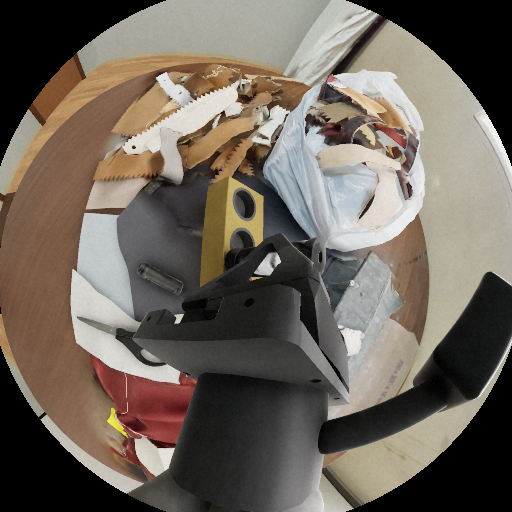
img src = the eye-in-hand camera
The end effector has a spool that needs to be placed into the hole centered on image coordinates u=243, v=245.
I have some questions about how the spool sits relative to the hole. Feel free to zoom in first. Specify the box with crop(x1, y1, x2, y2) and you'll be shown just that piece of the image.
crop(160, 160, 340, 340)
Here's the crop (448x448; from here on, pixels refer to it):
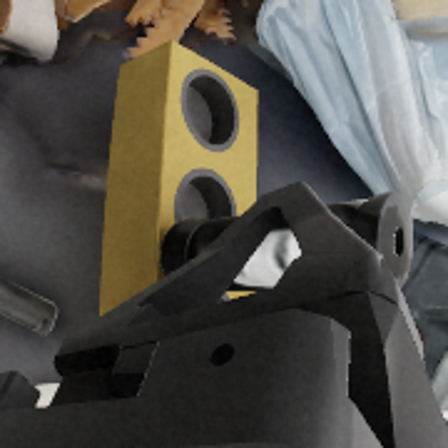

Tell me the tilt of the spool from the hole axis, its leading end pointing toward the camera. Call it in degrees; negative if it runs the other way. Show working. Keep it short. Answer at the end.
If it were straight, the spool would be seen about 46° from end-on
It's seen about 42° from end-on
Its back end leans 46 - 42 = 4° toward the camera, so its leading end points away from the camera
Final answer: -4

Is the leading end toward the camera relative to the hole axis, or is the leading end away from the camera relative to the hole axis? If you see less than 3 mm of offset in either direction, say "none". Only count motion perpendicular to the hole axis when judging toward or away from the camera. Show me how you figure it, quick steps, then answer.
Leading end at [188, 256], hole at [207, 213]
Gap along the axis ≈ 3.7 mm
Pushed straight in, it lands at [181, 257]
Its miss has a component of 31.1 px toward the camera
Scale that way ≈ 1.75 px/mm
Offset = 31.1 / 1.75 = 17.8 mm
Final answer: Toward
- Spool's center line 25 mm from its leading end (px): [238, 253]
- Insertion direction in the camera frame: [-0.79, 0.07, 0.61]
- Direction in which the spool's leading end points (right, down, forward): [-0.74, 0.07, 0.67]
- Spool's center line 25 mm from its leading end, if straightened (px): [242, 253]
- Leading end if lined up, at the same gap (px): [214, 212]
